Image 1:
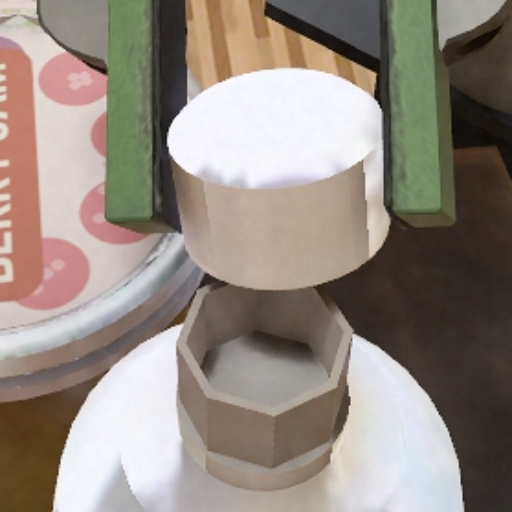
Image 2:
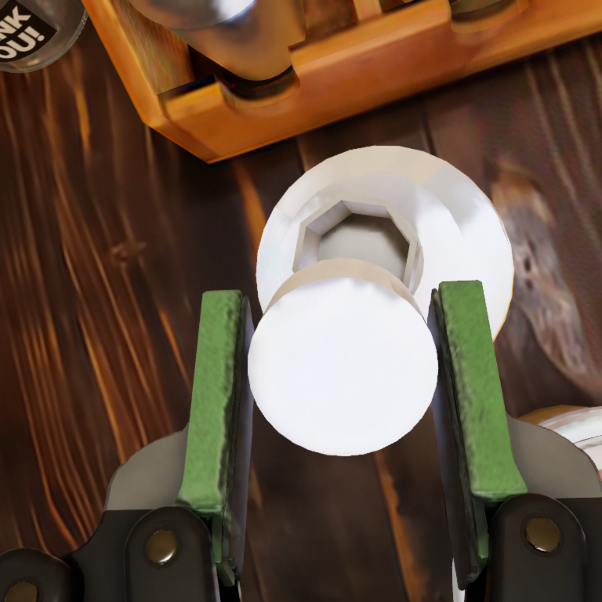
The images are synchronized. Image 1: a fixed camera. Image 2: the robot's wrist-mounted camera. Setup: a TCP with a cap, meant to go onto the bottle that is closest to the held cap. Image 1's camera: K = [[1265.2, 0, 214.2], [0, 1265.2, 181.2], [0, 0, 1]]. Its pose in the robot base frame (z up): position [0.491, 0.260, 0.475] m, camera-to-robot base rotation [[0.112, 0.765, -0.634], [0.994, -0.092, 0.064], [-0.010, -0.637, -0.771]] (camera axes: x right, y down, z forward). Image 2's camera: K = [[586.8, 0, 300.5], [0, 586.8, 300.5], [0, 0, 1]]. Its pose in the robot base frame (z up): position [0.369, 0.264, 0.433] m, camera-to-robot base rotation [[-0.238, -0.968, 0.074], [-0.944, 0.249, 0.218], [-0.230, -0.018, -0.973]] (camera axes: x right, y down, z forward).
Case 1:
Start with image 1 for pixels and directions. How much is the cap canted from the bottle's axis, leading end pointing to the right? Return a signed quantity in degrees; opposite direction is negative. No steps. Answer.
+7
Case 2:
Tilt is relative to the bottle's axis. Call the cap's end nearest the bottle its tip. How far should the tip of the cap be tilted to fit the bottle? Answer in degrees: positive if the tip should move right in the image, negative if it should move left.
-7°
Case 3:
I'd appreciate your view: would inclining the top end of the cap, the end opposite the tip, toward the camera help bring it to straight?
Yes
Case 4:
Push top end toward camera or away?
toward
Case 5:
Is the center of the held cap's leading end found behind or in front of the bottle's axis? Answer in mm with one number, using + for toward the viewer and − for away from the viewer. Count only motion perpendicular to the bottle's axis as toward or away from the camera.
-17.1
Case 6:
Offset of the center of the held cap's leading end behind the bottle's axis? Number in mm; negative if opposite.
+17.1
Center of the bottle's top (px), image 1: (265, 336)
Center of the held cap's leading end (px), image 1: (285, 224)
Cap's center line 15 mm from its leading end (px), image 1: (277, 146)
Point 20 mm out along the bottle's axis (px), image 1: (268, 261)
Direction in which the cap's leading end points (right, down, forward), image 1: [0.12, 0.82, 0.55]
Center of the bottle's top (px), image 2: (352, 255)
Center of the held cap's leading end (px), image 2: (342, 337)
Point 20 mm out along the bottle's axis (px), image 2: (337, 245)
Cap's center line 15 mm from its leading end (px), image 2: (341, 363)
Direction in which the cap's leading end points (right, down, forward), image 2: [0.08, -0.25, 0.97]
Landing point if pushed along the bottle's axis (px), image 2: (347, 336)
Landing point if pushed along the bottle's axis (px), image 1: (284, 249)
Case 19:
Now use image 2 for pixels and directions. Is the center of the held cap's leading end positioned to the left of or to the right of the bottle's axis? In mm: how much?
1.3 mm left
